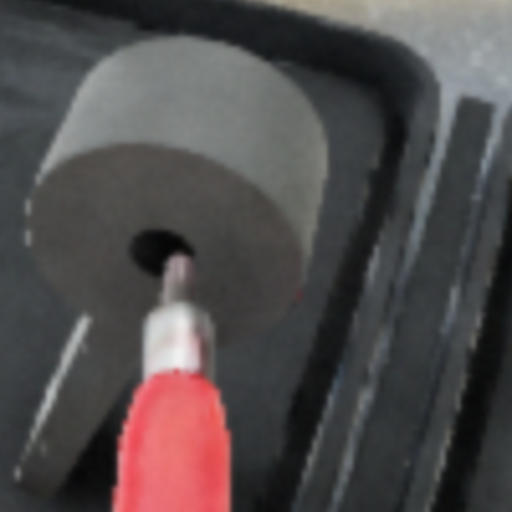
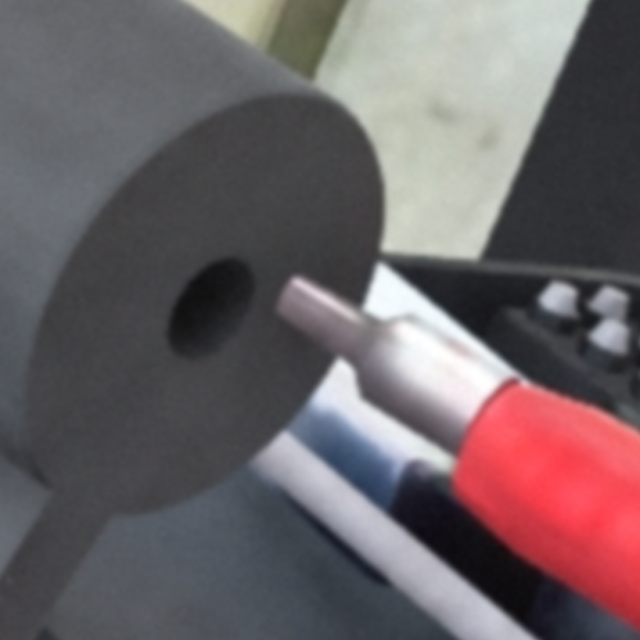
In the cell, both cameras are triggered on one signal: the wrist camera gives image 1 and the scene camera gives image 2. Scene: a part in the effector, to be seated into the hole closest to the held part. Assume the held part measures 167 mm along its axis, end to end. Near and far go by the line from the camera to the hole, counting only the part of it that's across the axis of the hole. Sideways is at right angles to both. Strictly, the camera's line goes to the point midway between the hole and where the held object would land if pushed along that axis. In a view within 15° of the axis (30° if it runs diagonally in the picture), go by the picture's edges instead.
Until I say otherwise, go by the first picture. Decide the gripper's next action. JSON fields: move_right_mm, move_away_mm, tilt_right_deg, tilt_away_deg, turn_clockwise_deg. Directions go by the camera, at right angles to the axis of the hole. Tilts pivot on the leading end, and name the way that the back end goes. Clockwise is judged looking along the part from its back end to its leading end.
{"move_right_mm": -2.3, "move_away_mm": 3.3, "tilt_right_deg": -11, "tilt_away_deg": 2, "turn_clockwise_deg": 0}
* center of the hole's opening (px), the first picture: (162, 254)
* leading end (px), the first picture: (181, 263)
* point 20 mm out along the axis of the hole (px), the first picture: (116, 393)
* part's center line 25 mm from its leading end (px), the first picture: (174, 458)
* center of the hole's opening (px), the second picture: (211, 308)
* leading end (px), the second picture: (290, 295)
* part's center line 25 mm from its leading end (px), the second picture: (599, 479)
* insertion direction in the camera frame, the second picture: [-0.70, -0.48, 0.52]
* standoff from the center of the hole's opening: 3.5 mm
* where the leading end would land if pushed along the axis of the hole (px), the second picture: (254, 270)
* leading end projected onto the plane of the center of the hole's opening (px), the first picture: (188, 241)
